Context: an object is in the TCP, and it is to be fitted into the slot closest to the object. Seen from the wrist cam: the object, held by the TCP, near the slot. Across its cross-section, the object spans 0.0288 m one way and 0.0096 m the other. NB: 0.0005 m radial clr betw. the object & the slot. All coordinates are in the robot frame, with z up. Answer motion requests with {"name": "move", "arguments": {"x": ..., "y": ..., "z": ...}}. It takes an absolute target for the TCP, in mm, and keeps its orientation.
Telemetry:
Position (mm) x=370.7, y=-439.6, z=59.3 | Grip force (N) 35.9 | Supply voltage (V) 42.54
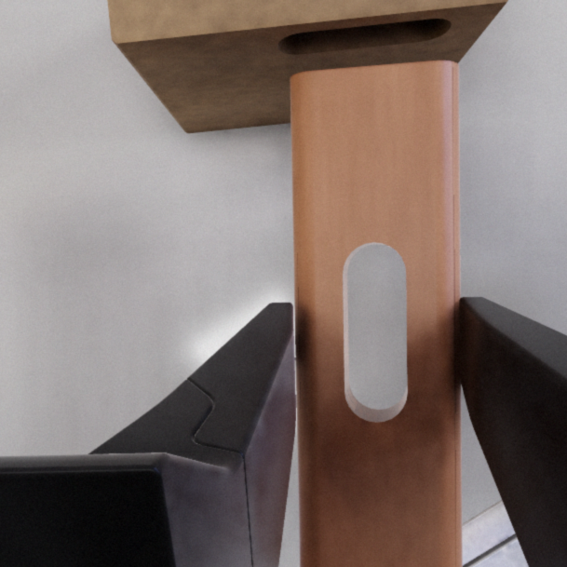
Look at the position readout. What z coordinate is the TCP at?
59.3 mm
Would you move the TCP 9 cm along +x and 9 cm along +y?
{"name": "move", "arguments": {"x": 460.7, "y": -349.6, "z": 59.3}}
